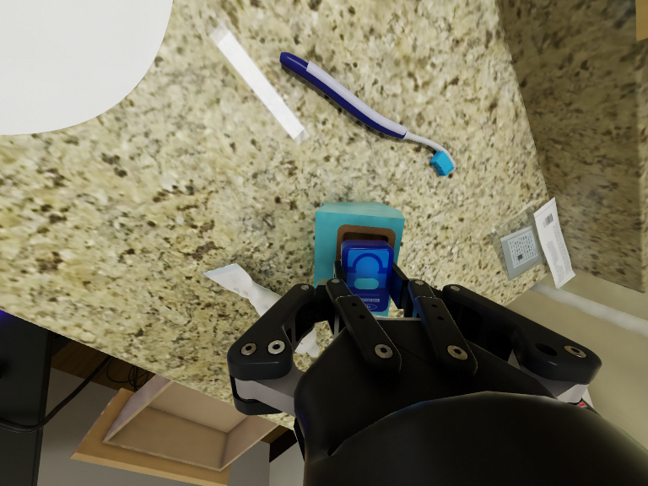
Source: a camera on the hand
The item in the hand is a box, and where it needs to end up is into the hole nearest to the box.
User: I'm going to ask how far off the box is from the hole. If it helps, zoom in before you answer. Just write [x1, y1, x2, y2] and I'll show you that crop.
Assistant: [290, 210, 430, 350]
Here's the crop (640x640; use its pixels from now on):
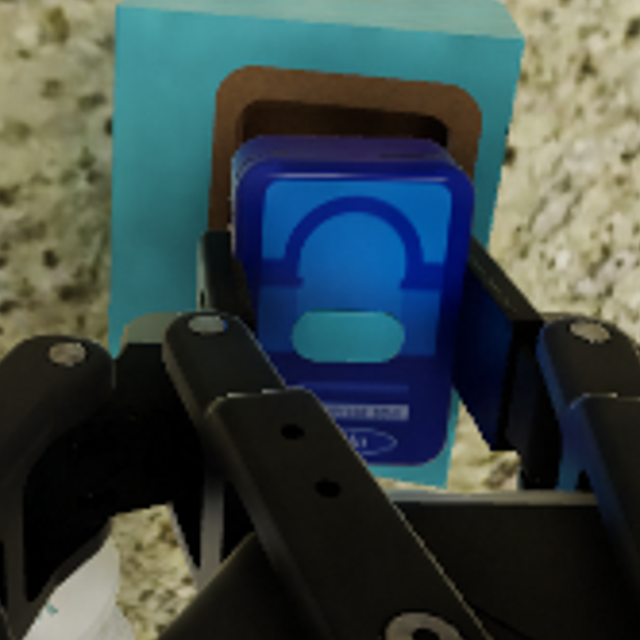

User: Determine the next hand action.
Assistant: Tilt the box's tail end 11° left and 3° away from the camera, pivoting on its leading end. Shift the box 1.0 mm left and 2.8 mm toward the camera. Then push it straight in.

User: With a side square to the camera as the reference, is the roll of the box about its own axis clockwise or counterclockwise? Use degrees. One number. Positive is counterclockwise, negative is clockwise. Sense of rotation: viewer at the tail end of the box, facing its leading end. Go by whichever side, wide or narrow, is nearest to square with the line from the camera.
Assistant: -21
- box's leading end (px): (331, 278)
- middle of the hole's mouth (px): (329, 247)
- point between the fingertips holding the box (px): (329, 275)
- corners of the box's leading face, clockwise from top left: (233, 132), (450, 136), (420, 412), (223, 406)
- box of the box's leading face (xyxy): [223, 132, 450, 412]
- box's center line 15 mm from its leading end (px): (344, 316)
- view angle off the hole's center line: 26°
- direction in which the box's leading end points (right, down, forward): [0.04, -0.29, 0.96]
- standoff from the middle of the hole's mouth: 7.2 mm
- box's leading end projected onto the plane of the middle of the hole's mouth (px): (333, 261)
